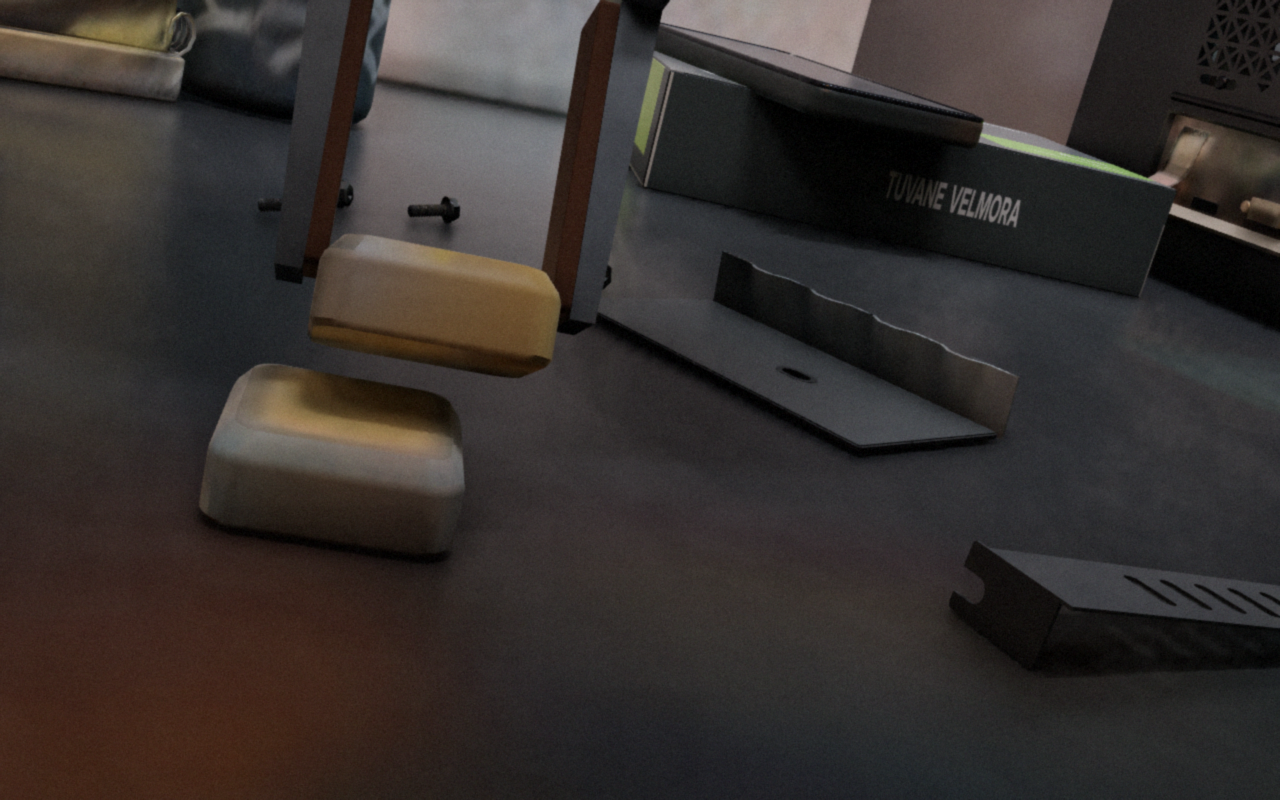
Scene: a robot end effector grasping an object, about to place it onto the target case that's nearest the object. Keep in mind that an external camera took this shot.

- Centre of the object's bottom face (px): (423, 353)
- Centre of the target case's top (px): (349, 407)
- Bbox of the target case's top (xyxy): [225, 355, 457, 465]
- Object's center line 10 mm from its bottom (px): (435, 286)
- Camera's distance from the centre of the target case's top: 20.5 cm
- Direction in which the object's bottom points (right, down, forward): [-0.16, 0.98, -0.08]
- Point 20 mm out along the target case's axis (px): (375, 269)
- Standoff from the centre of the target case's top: 6.8 mm
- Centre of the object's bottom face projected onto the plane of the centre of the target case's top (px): (414, 397)
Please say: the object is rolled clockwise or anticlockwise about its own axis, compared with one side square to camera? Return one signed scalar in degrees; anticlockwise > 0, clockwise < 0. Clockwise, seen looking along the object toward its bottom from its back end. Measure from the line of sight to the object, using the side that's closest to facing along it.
4.3
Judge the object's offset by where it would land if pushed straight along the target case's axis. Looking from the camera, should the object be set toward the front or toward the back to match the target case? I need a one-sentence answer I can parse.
It should be set toward the front.
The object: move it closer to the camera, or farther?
Closer
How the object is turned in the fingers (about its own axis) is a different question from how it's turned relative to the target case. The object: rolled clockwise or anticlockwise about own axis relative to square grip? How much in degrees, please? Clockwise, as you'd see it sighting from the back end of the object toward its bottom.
Anticlockwise, 0.4 deg
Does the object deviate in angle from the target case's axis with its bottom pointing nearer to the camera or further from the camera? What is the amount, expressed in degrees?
Nearer, 22.0 deg
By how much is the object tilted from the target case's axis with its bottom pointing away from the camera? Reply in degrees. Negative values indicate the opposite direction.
-22.0
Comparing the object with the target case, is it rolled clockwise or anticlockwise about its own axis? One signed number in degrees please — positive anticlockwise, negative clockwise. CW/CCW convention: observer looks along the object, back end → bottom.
1.4
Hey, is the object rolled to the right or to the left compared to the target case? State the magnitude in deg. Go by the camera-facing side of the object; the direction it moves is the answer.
Right, 1.4 deg
